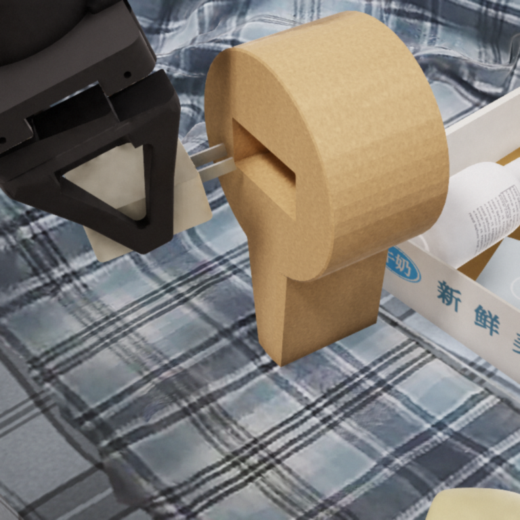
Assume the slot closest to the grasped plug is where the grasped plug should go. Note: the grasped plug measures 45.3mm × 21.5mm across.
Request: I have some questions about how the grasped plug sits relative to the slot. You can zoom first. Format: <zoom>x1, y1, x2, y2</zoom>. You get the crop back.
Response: <zoom>50, 50, 330, 330</zoom>
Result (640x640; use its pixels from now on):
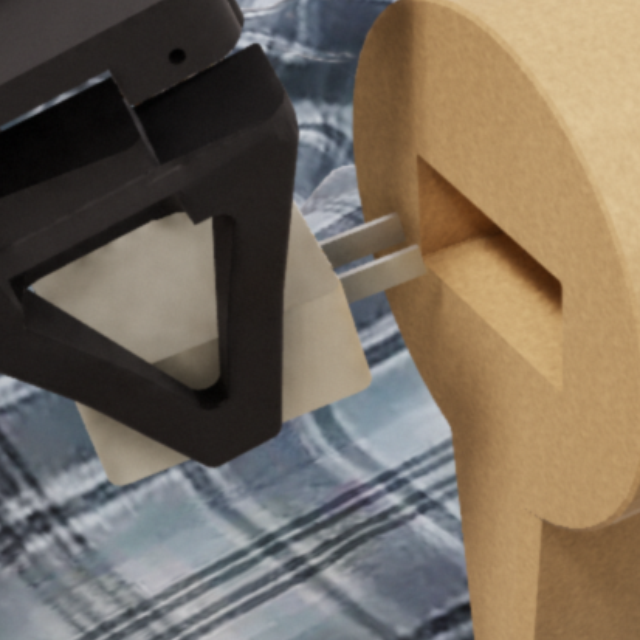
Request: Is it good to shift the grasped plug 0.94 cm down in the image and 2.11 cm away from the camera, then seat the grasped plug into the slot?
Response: Not yet. That move goes the wrong way. Tilt the grasped plug's rear end 16 degrees toward the camera, pivoting on its leading end. Turn it 6 degrees clockwise, as seen from its rear end. Move the grasped plug 0.94 cm down in the image and 2.11 cm toward the camera. Then push it straight in.
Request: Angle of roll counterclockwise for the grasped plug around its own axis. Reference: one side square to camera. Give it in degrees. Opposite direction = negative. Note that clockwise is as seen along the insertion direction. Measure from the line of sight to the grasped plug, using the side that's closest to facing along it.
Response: -32
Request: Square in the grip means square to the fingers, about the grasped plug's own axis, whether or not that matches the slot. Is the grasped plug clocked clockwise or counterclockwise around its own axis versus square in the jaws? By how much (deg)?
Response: counterclockwise, 6 degrees
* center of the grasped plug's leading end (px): (411, 242)
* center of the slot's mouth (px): (488, 271)
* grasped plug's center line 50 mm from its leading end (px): (150, 344)
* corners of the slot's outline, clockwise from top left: (416, 152), (562, 283), (562, 394), (421, 260)
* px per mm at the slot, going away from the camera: 2.4
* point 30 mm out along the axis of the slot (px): (335, 328)
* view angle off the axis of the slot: 65 degrees
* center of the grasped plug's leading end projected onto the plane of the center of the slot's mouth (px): (423, 237)
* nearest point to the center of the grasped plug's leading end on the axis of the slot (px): (475, 275)
